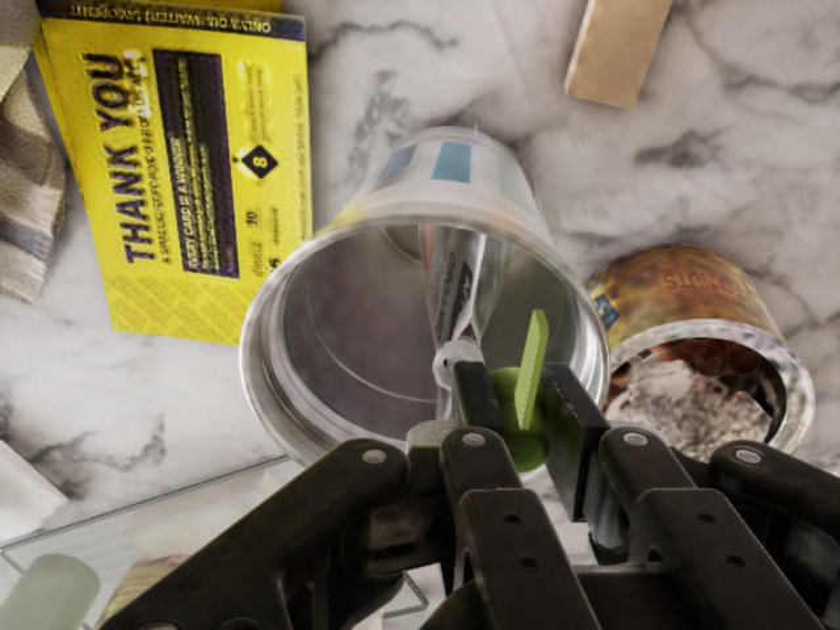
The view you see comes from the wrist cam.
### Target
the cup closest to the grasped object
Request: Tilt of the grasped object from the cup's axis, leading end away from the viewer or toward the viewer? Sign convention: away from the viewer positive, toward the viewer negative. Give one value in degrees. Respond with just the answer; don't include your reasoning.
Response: 0
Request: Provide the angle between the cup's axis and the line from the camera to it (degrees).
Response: 38
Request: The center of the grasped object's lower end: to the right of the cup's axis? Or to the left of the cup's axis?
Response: right
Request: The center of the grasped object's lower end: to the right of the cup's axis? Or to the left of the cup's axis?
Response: right
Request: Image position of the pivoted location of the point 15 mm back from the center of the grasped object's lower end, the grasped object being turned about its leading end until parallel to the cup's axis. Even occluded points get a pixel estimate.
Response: x=509, y=432
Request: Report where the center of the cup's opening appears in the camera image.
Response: x=418, y=383
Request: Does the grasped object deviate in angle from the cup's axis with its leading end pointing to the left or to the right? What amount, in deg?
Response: 6 deg left
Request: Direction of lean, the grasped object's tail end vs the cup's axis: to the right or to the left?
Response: right
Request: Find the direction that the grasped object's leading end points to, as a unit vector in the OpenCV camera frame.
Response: [0.00, -0.54, 0.84]
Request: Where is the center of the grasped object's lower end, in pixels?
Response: x=509, y=391
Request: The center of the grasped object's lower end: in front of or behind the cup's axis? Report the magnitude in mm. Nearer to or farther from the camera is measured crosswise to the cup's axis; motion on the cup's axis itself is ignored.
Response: 6.6 mm in front
